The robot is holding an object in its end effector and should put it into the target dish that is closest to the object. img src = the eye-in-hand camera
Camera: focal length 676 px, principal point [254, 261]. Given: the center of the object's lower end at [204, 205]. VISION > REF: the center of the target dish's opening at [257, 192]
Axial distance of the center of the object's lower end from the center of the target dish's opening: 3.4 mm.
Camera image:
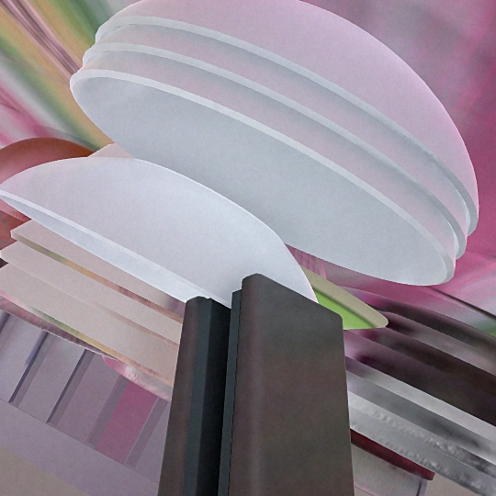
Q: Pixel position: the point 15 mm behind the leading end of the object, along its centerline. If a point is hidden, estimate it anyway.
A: [172, 265]
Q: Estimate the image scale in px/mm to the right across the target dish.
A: 5.2
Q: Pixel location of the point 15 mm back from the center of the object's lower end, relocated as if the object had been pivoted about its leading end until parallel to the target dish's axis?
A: [173, 265]
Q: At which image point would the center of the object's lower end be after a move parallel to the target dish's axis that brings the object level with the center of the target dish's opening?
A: [211, 192]
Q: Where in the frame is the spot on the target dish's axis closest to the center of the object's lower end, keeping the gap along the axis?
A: [249, 208]
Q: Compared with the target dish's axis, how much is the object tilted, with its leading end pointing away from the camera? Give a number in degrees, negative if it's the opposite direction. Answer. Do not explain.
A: 1
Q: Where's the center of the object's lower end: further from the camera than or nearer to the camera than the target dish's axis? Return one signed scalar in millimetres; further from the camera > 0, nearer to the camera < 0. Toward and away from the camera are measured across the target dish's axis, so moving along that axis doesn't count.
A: 22.5
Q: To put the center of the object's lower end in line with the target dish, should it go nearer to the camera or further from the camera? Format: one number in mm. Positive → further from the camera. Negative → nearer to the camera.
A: -22.5
